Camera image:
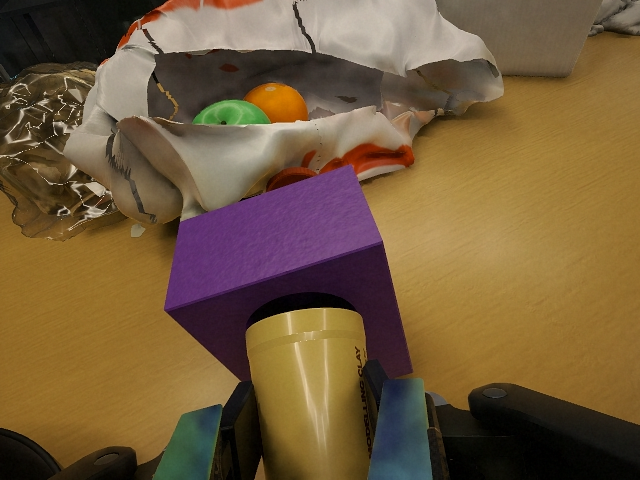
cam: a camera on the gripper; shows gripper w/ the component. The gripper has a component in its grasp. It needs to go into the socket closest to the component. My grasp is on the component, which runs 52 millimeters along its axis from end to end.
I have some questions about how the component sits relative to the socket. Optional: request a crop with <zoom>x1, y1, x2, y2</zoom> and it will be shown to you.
<zoom>120, 110, 490, 480</zoom>
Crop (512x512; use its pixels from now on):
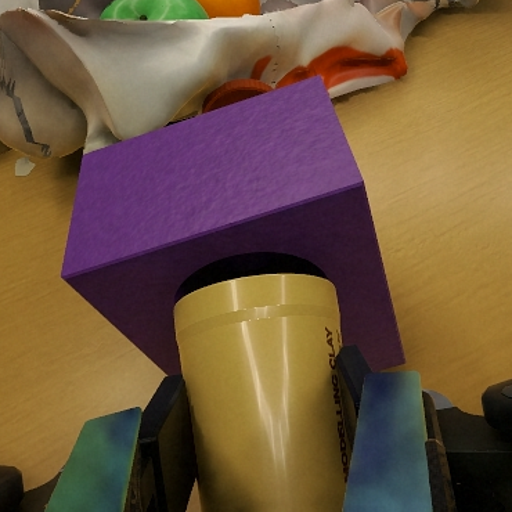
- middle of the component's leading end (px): [256, 301]
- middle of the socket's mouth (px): [253, 302]
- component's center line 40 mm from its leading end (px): [277, 462]
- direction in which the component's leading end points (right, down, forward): [-0.15, -0.86, 0.48]
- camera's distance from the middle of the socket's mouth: 15.9 cm
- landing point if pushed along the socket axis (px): [253, 281]
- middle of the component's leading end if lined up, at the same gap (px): [256, 322]
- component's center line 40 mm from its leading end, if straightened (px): [278, 453]

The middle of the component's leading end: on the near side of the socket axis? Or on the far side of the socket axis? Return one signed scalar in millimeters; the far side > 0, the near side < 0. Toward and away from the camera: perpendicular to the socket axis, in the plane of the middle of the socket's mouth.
-11.3

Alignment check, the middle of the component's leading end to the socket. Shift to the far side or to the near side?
far side

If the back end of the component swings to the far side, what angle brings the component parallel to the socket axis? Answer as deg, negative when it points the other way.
-17

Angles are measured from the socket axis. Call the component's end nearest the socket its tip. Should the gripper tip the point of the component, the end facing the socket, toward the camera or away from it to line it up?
Away from it
